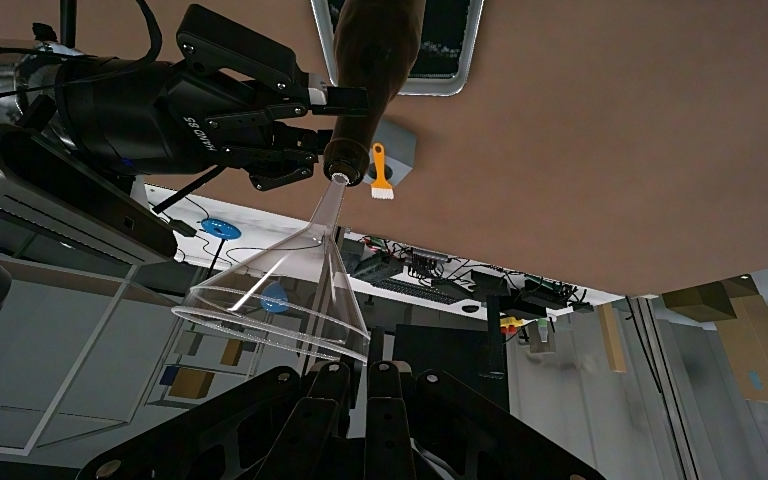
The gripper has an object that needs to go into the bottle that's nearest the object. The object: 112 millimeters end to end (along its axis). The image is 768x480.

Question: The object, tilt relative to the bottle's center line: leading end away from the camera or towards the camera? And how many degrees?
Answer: 0°

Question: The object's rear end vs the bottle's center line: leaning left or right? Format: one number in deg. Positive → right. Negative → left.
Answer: -5

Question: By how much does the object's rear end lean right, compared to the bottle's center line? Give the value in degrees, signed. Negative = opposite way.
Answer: -5

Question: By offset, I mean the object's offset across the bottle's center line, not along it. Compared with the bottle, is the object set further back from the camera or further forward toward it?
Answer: Further back

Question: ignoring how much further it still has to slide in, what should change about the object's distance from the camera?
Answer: make it closer

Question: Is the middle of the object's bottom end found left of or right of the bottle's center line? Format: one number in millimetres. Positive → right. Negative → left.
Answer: -1

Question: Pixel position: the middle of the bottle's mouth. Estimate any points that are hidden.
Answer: (342, 174)

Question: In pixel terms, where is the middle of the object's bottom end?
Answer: (340, 178)

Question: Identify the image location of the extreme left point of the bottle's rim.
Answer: (328, 169)

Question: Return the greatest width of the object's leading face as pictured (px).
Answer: 18

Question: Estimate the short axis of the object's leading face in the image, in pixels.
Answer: 11

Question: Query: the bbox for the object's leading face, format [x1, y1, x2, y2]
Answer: [332, 172, 349, 184]

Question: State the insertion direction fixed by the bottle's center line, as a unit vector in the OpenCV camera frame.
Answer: [0.14, -0.88, 0.45]

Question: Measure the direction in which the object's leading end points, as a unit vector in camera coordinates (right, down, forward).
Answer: [0.22, -0.86, 0.46]

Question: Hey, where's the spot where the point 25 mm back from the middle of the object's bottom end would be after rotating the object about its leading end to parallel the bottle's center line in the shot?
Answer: (332, 208)

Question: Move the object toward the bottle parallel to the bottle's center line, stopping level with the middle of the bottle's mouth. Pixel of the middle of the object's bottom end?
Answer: (341, 176)

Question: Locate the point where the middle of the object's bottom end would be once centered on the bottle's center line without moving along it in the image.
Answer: (342, 176)

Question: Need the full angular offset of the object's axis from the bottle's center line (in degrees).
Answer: 5
